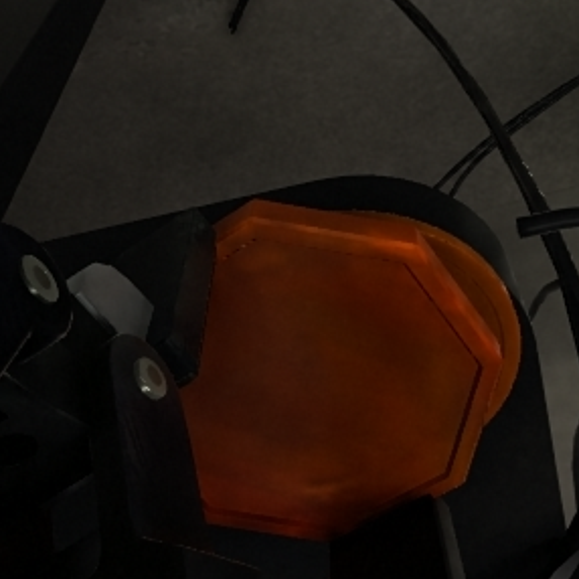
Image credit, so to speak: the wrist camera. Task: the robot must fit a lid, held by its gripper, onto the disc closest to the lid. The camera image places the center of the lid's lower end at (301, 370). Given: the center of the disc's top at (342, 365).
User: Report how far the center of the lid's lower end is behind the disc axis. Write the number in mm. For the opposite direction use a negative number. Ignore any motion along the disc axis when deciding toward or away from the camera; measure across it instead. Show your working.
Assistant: Leading end at (301, 370), disc at (342, 365)
Gap along the axis ≈ 8.4 mm
Pushed straight on, it lands at (300, 335)
Its miss has a component of 32.2 px toward the viewer
Scale that way ≈ 4.01 px/mm
Offset = 32.2 / 4.01 = 8.0 mm
Answer: -8.0
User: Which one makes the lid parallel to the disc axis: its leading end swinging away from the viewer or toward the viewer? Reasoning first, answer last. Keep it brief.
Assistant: Leading end at (301, 370)
10 mm back along its center line: (298, 409)
If it were straight, that would be at (302, 415)
The difference has a component of 5.4 px toward the viewer
At about 4.32 px/mm, that's 5.4 / 4.32 = 1.2 mm
Its back end leans asin(1.2 / 10) = 7° that way, so its leading end points away from the viewer
Answer: Toward
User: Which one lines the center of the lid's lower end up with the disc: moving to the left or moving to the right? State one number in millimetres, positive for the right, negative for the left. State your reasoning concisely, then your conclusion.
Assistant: Leading end at (301, 370), disc at (342, 365)
Gap along the axis ≈ 8.4 mm
Pushed straight on, it lands at (300, 335)
Its miss has a component of 40.9 px to the left
Scale that way ≈ 5.43 px/mm
Offset = 40.9 / 5.43 = 7.5 mm
Answer: 7.5
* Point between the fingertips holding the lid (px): (281, 376)
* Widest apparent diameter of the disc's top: 358 px
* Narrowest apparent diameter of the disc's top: 258 px
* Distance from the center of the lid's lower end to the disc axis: 11.0 mm
